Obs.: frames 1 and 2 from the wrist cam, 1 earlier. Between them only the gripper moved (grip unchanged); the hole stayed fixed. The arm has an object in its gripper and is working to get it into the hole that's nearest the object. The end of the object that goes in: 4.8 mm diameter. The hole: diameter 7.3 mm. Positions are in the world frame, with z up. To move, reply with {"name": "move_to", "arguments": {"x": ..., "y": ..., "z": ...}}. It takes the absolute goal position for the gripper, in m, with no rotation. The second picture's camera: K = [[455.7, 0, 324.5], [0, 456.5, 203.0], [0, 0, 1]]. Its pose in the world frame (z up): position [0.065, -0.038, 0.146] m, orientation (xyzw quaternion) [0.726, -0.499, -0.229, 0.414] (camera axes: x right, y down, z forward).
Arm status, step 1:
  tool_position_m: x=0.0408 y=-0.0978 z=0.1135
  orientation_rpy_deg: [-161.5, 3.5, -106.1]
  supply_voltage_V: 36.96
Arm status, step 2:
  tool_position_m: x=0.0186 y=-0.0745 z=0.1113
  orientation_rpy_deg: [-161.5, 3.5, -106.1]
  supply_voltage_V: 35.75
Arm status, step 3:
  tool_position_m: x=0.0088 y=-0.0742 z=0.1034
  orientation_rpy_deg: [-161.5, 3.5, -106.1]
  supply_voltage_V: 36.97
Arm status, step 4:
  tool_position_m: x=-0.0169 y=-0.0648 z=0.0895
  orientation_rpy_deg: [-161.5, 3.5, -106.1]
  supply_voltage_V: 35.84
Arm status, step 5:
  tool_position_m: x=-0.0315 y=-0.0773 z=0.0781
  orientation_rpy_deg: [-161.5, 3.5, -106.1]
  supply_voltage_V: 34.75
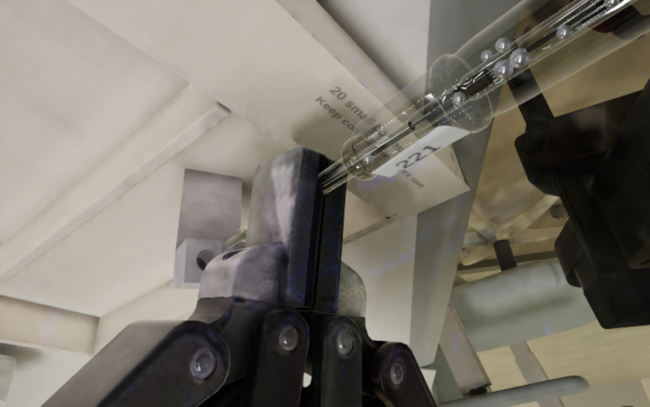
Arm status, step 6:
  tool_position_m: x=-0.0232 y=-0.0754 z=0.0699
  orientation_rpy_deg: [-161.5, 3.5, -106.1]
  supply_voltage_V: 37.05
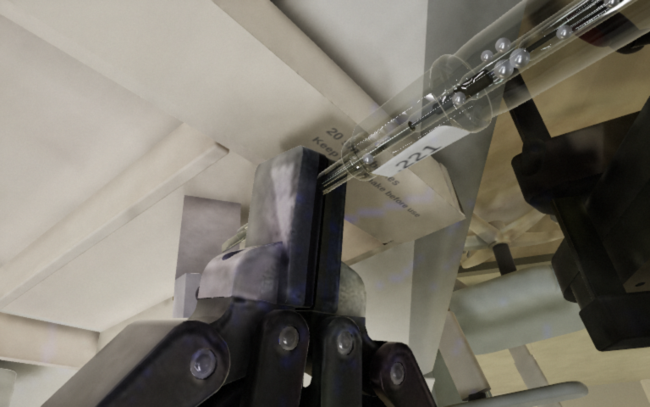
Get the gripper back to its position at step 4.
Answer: {"name": "move_to", "arguments": {"x": -0.0169, "y": -0.0648, "z": 0.0895}}
